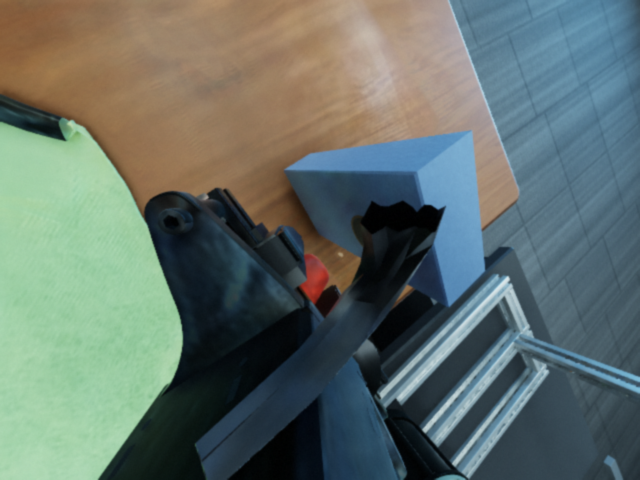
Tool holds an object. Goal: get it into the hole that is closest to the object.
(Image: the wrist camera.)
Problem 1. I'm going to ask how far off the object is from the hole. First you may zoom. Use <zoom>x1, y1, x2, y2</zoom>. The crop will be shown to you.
<zoom>250, 150, 400, 300</zoom>
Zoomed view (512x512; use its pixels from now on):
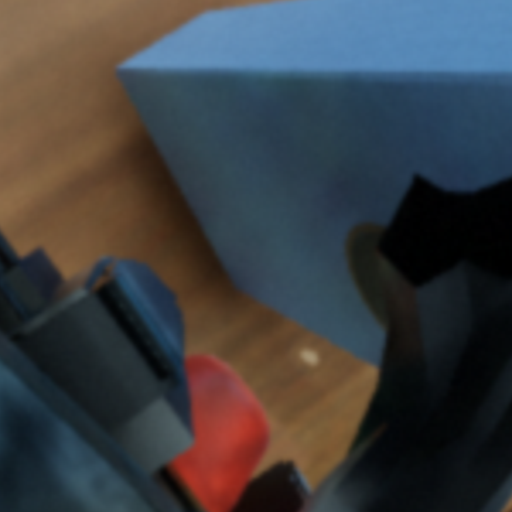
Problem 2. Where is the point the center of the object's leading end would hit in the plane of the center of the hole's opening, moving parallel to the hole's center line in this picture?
(375, 286)
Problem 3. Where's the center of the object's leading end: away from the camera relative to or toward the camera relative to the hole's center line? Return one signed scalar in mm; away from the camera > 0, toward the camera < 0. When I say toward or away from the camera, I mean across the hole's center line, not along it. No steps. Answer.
+6
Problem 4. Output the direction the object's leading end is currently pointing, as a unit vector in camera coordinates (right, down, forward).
[0.77, -0.59, 0.24]
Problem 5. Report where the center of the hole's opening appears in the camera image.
(416, 310)
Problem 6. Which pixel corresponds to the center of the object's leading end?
(244, 388)
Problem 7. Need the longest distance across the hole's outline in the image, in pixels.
196
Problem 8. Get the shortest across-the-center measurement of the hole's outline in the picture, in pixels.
79
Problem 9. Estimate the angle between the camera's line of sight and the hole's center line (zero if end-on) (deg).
66
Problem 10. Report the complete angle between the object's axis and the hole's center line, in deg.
1
